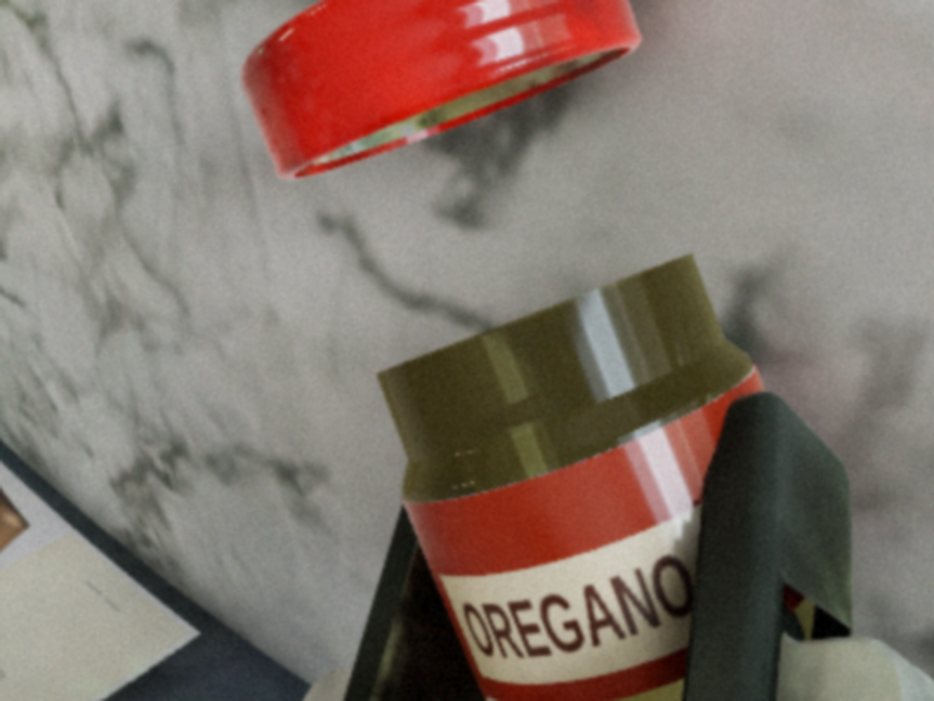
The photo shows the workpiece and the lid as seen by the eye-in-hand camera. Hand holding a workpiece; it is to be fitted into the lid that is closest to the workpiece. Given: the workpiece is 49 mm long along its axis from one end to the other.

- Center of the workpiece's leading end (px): x=534, y=314
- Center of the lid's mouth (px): x=461, y=112
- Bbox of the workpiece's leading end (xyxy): [376, 252, 691, 372]
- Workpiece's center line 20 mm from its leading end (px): x=593, y=469
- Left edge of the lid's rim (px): x=296, y=177
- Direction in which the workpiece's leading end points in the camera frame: [-0.35, -0.93, 0.13]
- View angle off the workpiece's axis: 89°
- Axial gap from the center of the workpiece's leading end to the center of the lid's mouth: 25.1 mm
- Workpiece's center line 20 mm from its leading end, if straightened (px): x=589, y=461
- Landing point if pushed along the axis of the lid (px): x=458, y=116
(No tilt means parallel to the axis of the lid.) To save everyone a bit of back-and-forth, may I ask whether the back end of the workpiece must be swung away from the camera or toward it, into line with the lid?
Away
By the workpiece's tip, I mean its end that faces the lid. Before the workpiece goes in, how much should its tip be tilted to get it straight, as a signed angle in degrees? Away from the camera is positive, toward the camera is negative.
-11°
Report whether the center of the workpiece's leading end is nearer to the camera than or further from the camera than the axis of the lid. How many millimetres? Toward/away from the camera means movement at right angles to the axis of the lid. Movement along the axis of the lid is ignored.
Unclear from this view: somewhere between 1.0 mm further and 16.0 mm further. I'd look again from closer, or from another side.
